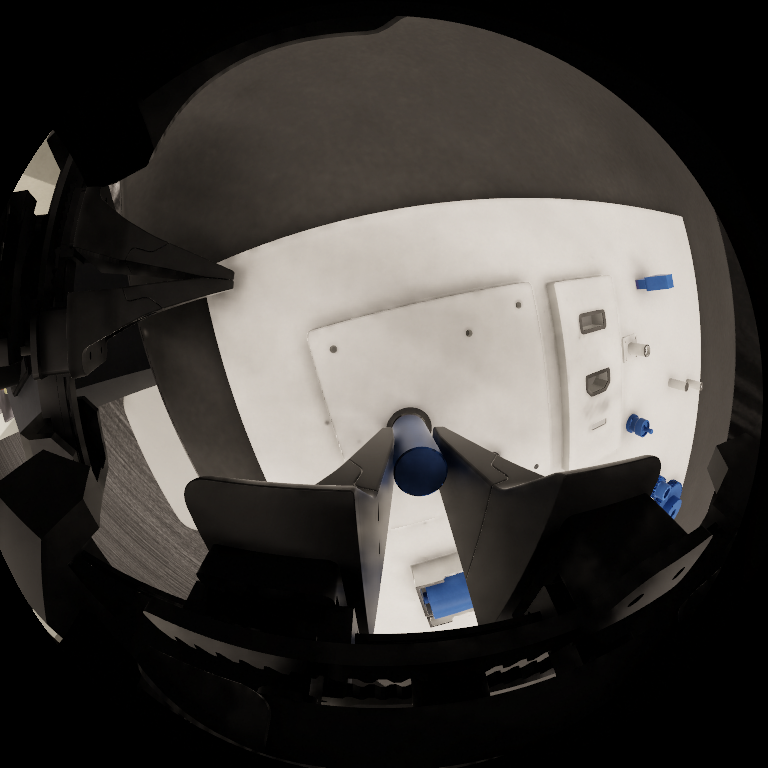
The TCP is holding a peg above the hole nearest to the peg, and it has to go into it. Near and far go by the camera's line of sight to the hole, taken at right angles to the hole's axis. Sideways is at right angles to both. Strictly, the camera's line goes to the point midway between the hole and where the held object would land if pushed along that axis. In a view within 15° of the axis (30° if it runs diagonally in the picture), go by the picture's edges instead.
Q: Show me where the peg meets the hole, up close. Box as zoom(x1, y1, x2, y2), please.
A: zoom(380, 380, 510, 510)
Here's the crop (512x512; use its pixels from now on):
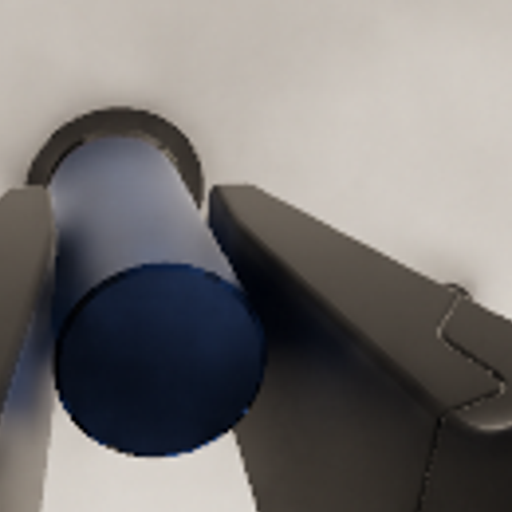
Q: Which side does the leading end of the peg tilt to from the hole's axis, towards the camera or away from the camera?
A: Away
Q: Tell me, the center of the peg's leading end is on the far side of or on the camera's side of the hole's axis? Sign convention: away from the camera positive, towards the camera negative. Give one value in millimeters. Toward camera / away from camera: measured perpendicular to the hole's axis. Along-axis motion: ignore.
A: 0
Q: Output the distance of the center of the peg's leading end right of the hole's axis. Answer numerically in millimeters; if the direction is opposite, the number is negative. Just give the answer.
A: 0
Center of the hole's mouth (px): (114, 195)
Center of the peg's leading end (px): (115, 202)
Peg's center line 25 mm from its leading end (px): (135, 268)
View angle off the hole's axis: 23°
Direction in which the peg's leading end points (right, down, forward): [0.01, -0.09, 1.00]
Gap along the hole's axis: 2 mm
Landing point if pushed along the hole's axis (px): (112, 195)
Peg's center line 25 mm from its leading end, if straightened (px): (157, 292)
